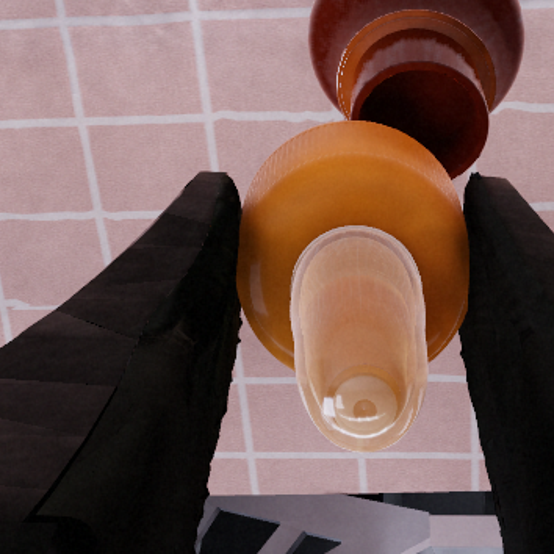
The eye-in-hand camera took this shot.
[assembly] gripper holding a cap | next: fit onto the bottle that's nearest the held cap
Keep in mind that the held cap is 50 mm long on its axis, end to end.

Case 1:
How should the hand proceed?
Tilt the cap's rear end 3° left and 14° away from the camera, pivoting on its leading end. Move the cap 10.3 mm right and 3.0 mm towards the camera. Then guide it straight on.
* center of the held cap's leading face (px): (351, 227)
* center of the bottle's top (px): (419, 126)
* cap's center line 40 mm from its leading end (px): (353, 357)
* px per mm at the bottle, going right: 5.7
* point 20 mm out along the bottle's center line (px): (421, 180)
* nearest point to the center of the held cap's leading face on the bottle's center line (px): (423, 213)
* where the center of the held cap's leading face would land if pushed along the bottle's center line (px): (360, 139)
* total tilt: 14°
